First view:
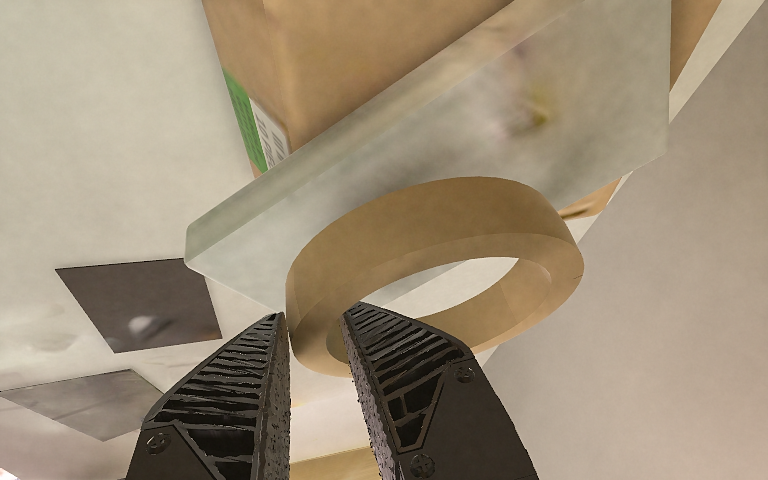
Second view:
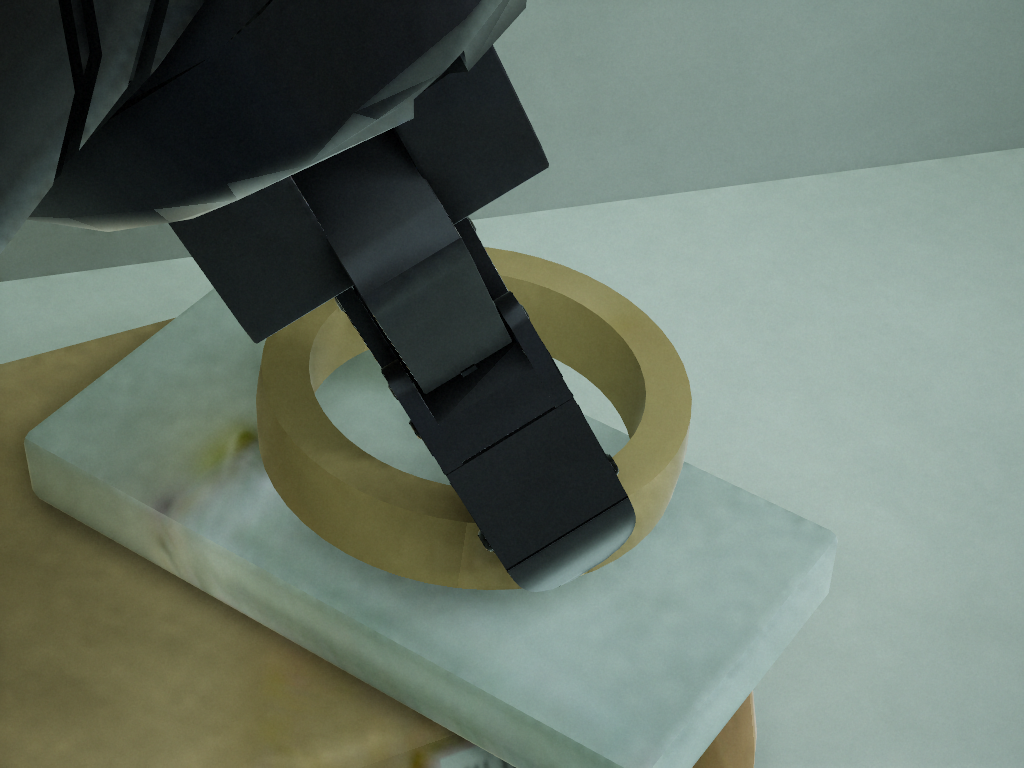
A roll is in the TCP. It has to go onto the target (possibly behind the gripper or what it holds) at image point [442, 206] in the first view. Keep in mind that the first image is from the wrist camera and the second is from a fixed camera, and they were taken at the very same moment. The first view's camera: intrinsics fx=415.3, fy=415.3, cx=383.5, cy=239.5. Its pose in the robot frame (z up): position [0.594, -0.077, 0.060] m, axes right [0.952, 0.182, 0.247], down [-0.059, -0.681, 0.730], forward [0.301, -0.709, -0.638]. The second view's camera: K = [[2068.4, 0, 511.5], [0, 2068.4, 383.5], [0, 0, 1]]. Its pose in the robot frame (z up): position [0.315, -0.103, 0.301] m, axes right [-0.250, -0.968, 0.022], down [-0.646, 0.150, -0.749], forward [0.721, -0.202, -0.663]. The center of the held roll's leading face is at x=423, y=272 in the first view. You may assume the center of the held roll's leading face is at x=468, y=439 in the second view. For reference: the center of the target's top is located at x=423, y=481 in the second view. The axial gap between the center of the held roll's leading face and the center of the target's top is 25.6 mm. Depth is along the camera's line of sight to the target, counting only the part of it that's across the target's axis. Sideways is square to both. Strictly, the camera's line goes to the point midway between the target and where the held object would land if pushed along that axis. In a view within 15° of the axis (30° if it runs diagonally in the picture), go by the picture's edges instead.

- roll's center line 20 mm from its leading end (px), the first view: x=439, y=323
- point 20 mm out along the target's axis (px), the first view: x=461, y=243
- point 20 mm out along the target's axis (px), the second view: x=422, y=420
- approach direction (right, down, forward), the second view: [-0.02, 0.75, 0.66]
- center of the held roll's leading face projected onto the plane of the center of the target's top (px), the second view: x=468, y=518
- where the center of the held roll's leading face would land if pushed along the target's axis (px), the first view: x=403, y=221

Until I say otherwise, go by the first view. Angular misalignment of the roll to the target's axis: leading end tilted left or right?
right

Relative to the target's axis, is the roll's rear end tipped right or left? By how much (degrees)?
left, 3.2 degrees

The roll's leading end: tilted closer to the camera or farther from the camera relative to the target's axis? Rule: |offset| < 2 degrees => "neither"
closer

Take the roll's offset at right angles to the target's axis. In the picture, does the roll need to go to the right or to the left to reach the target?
It needs to go to the right.

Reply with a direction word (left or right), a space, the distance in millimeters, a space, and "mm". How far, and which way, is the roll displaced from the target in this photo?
left 16.6 mm
